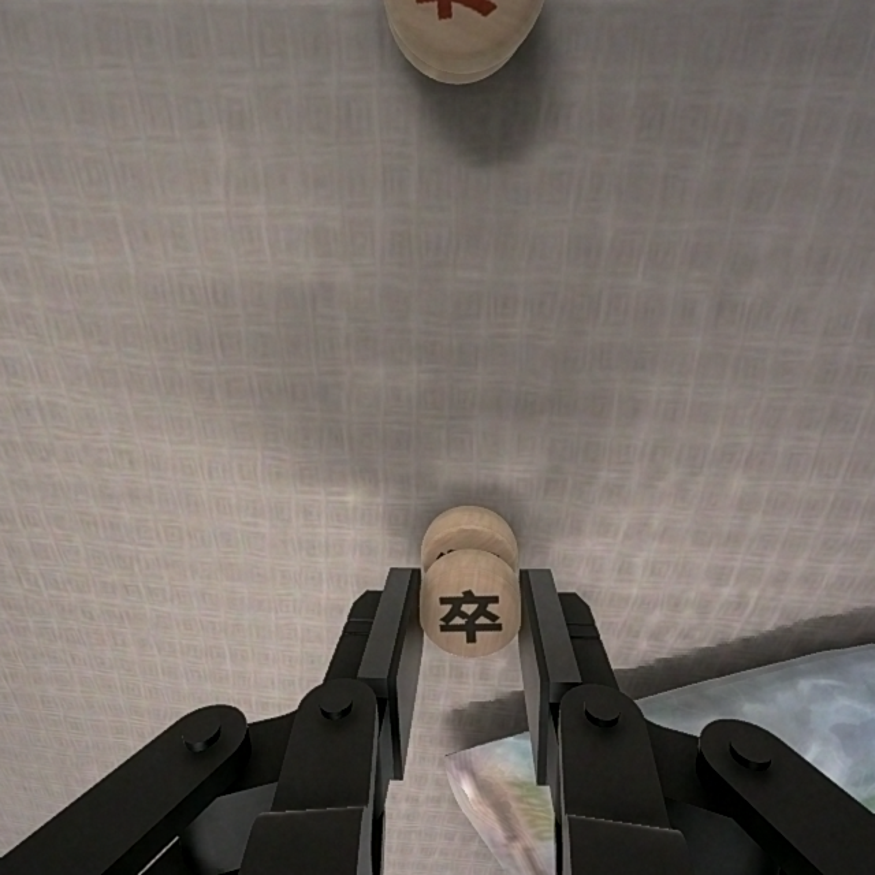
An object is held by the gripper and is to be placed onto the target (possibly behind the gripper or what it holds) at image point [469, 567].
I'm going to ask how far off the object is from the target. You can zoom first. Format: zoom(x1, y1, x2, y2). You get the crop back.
zoom(380, 480, 570, 670)
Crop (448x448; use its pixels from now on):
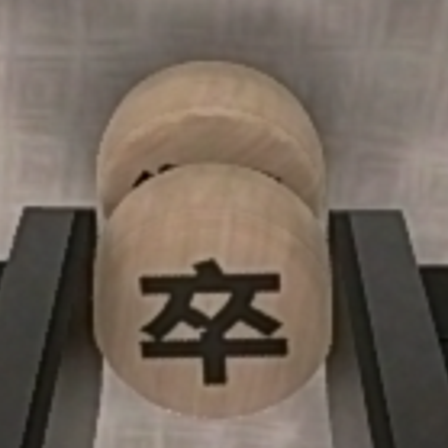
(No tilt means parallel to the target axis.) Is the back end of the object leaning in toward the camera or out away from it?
toward
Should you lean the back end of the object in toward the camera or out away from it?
away
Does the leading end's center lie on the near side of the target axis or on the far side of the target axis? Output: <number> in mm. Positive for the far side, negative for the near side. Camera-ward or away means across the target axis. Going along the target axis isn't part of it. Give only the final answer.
3
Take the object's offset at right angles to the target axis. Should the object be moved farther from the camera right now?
No
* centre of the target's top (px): [209, 206]
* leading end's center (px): [213, 258]
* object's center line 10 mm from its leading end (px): [212, 318]
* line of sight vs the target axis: 39°
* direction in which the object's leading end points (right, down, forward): [0.07, -0.30, 0.95]
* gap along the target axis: 4 mm
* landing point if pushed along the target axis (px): [213, 230]
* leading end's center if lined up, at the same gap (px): [208, 234]
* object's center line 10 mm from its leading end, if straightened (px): [211, 331]
